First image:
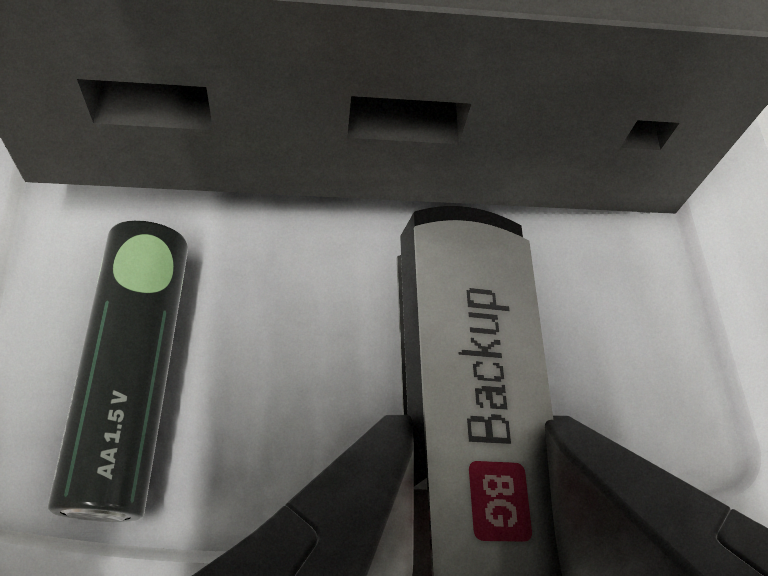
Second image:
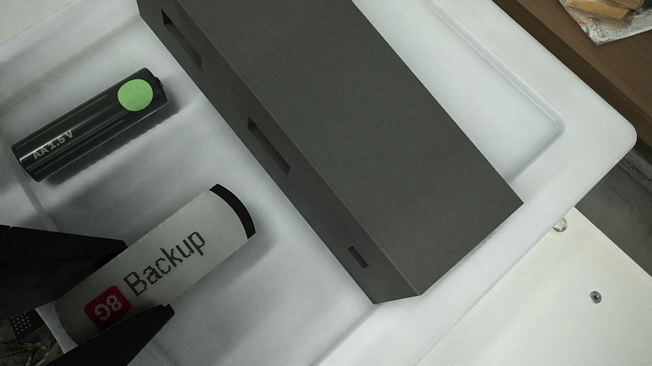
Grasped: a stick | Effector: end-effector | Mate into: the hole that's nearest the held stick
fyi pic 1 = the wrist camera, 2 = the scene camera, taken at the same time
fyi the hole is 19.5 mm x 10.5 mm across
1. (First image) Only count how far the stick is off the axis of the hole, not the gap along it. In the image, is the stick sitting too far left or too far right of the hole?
Right
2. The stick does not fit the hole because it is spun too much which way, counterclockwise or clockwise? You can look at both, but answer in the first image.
clockwise
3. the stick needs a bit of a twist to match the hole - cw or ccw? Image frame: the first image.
ccw
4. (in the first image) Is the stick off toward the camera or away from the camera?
away from the camera
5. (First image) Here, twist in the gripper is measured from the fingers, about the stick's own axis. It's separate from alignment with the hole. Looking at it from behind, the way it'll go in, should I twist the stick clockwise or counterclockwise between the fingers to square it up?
counterclockwise
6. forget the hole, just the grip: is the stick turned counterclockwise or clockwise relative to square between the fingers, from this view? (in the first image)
clockwise
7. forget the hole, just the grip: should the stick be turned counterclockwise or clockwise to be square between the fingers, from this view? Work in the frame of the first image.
counterclockwise
